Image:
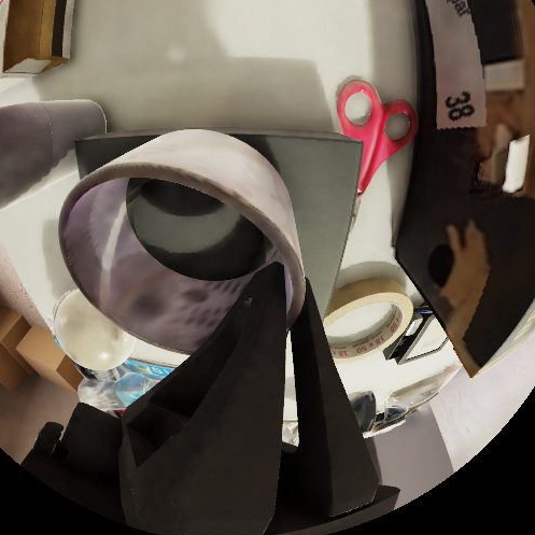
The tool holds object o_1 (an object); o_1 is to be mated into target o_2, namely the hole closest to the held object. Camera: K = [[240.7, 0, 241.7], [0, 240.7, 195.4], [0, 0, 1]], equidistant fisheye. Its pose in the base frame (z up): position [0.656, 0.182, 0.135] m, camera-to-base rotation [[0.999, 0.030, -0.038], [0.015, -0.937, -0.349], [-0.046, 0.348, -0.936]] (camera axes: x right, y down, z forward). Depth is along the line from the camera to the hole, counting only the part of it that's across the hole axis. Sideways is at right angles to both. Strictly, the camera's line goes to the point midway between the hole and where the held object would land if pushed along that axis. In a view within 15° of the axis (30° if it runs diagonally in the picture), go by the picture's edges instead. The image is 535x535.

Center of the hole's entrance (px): (184, 254)
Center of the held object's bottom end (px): (199, 220)
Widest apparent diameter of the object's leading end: 177 px
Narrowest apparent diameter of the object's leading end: 150 px
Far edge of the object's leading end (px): (175, 275)
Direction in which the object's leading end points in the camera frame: [0.09, -0.42, 0.90]
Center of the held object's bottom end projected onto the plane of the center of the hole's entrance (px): (201, 216)
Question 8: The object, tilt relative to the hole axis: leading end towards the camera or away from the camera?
Towards
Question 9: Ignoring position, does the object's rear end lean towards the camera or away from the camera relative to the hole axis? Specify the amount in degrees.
Away, 5.5°
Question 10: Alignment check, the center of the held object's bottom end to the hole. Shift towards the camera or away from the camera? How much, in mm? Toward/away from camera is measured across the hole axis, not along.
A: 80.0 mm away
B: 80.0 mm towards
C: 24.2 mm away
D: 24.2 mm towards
C
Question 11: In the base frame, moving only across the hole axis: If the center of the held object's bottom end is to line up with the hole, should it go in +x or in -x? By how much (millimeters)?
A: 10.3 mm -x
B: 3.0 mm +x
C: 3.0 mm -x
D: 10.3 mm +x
A
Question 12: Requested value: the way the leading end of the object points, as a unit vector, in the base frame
[0.04, 0.09, -1.00]
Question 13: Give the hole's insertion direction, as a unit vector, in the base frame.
[0.00, 0.00, -1.00]
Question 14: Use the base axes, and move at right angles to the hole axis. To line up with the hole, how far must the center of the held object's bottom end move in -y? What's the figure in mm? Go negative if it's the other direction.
21.9
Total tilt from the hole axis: 5.5°
